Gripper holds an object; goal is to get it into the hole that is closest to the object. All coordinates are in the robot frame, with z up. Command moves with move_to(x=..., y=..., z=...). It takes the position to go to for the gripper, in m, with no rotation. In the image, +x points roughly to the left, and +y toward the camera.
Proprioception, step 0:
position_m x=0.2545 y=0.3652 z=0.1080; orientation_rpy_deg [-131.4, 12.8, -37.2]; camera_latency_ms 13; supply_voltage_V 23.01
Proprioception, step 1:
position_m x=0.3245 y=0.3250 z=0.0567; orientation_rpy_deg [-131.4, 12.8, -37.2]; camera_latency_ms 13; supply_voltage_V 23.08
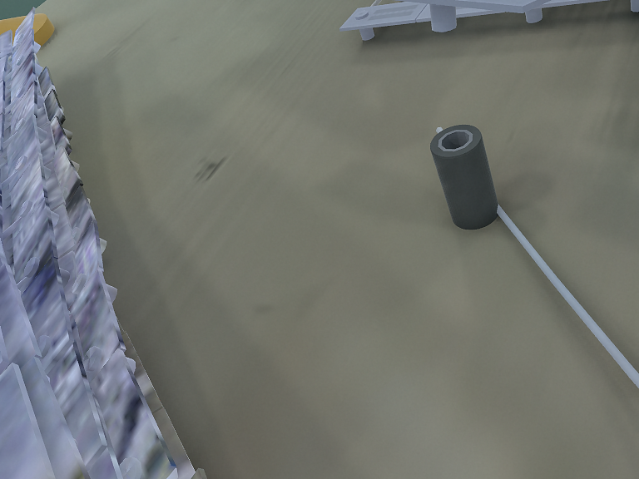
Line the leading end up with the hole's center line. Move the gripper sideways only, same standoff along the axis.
move_to(x=0.3297, y=0.3307, z=0.0567)
